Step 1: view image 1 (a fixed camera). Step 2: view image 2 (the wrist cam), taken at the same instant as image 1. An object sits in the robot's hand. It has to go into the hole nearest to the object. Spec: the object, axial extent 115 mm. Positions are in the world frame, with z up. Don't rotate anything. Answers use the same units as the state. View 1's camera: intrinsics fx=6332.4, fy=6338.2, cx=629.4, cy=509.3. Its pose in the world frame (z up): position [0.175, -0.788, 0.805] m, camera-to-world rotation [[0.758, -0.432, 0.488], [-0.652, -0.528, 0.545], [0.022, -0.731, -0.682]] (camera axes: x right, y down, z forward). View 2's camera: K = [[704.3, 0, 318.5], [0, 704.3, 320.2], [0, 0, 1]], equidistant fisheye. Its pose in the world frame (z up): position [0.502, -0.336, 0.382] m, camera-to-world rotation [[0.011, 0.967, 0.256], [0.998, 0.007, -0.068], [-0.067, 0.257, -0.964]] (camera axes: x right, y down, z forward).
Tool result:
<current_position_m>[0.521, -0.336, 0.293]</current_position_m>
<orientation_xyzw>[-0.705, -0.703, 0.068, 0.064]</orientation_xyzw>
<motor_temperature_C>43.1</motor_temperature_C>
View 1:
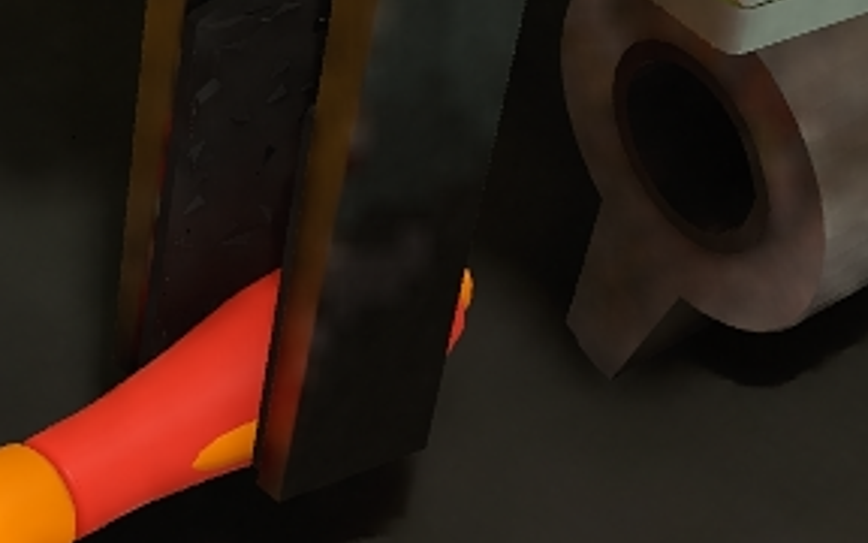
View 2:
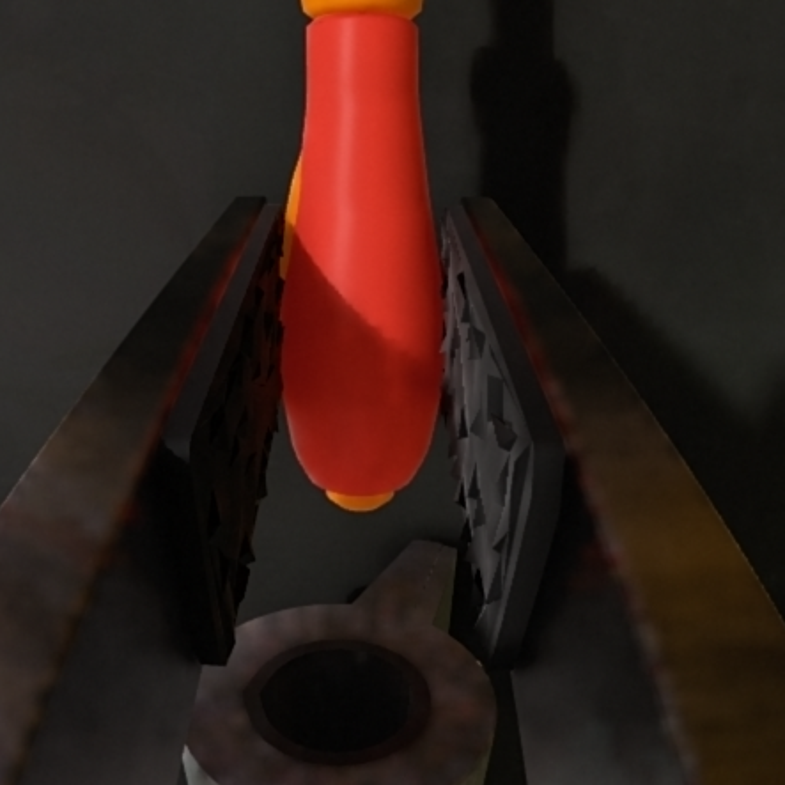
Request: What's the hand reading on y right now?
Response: -0.336 m
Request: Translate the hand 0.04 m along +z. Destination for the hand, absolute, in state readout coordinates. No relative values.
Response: [0.521, -0.336, 0.333]
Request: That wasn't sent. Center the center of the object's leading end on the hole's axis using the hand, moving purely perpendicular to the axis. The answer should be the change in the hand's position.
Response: [0.000, -0.003, 0.003]
